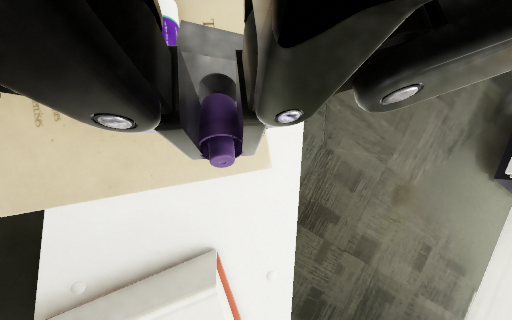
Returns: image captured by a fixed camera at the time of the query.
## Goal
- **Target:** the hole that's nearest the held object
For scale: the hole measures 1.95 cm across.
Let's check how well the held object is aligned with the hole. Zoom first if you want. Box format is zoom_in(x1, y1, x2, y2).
zoom_in(150, 50, 280, 180)
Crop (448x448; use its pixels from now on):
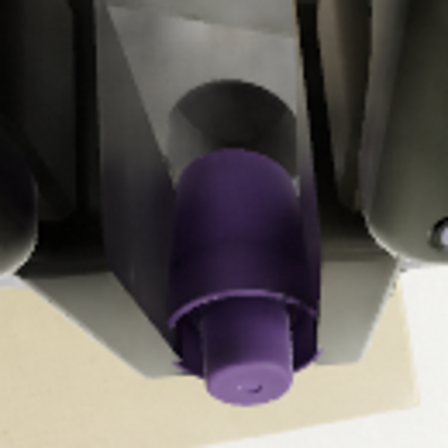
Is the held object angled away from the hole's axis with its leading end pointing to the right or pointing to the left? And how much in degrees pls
Right, 1.0 degrees
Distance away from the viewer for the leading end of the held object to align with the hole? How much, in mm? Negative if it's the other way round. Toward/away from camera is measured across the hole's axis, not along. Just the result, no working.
-0.2
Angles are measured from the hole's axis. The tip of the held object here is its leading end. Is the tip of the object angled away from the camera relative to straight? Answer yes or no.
no
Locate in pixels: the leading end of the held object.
(238, 200)
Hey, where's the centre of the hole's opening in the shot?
(236, 149)
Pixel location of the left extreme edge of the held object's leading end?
(175, 200)
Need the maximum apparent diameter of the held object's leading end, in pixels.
124 px
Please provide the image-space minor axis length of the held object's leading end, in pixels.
96 px
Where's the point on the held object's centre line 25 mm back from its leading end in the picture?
(247, 357)
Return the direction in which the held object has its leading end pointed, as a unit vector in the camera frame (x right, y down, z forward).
[-0.16, -0.86, 0.49]
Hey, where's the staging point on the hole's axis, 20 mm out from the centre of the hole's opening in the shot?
(245, 246)
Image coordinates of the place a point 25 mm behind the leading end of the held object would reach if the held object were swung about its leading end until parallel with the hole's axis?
(251, 351)
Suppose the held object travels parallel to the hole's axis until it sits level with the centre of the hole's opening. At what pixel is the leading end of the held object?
(234, 150)
